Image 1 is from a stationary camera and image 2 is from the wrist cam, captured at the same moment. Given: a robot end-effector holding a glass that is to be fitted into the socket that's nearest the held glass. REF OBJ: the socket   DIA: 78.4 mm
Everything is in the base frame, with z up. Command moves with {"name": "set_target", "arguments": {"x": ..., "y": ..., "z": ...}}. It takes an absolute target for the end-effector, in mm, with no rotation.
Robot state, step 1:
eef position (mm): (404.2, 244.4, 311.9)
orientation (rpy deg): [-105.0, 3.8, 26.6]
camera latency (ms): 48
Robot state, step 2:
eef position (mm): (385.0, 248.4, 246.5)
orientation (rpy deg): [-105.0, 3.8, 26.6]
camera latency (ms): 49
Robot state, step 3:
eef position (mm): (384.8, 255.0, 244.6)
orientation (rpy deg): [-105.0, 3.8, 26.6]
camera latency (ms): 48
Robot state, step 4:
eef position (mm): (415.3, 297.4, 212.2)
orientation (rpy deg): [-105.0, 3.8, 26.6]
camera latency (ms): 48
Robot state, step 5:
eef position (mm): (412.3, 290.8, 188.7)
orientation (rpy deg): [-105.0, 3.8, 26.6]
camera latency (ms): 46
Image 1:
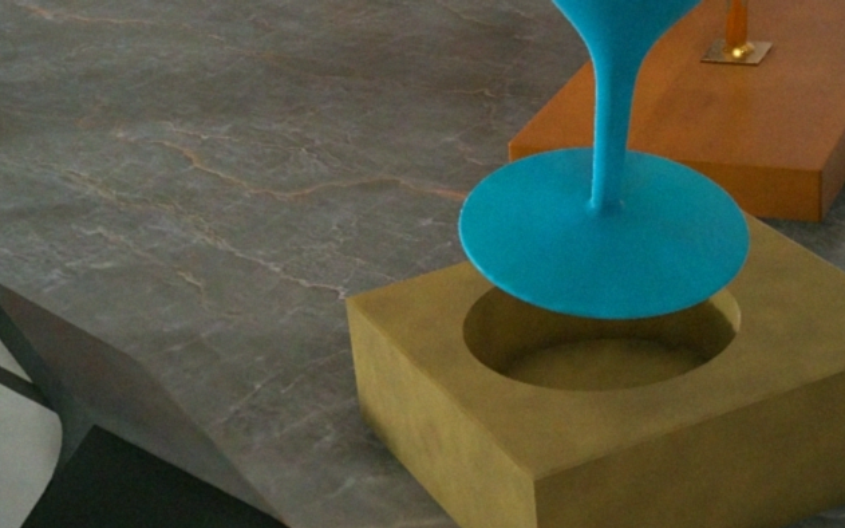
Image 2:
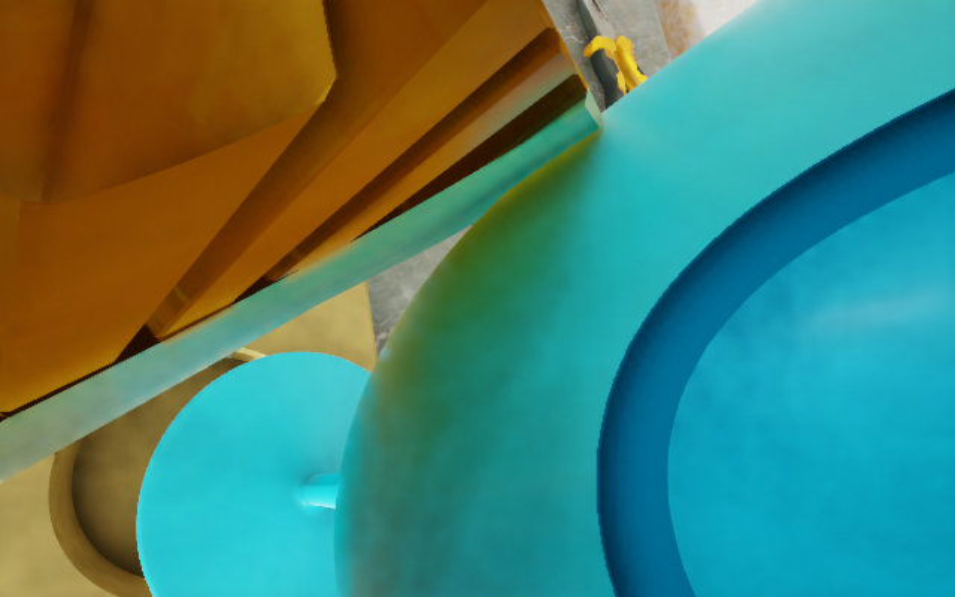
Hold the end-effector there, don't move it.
{"name": "set_target", "arguments": {"x": 412.3, "y": 290.8, "z": 188.7}}
